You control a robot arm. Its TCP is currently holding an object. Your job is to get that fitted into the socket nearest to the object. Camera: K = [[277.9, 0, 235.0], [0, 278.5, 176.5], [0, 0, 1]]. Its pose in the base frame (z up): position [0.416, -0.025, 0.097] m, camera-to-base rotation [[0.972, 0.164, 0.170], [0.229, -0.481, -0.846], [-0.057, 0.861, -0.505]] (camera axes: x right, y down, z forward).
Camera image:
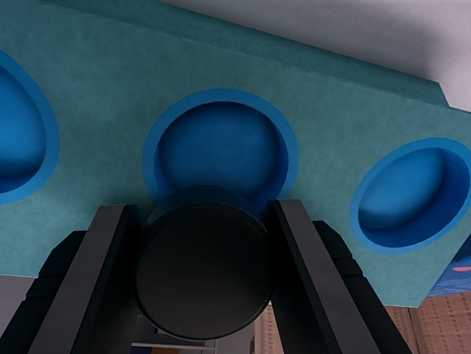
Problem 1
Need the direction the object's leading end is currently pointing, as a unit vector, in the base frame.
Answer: [0.02, -0.76, -0.65]
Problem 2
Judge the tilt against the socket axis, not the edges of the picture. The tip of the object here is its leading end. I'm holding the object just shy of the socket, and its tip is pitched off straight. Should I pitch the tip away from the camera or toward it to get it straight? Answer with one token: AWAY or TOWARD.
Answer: TOWARD
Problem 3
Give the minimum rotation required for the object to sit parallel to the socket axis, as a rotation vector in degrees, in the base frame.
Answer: [14, 2, -2]
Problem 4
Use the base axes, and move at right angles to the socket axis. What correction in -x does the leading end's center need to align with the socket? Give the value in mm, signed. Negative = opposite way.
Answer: -1
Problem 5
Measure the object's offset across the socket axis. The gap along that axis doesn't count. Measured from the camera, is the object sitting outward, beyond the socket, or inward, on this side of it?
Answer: Outward
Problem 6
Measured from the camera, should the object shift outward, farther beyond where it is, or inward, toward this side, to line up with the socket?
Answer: Inward
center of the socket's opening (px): (222, 169)
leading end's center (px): (205, 243)
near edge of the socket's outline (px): (218, 101)
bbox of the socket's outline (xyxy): [153, 101, 288, 225]
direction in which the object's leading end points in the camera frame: [-0.11, -0.19, 0.97]
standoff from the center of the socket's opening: 7 mm
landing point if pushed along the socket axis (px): (204, 227)
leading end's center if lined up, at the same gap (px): (225, 181)
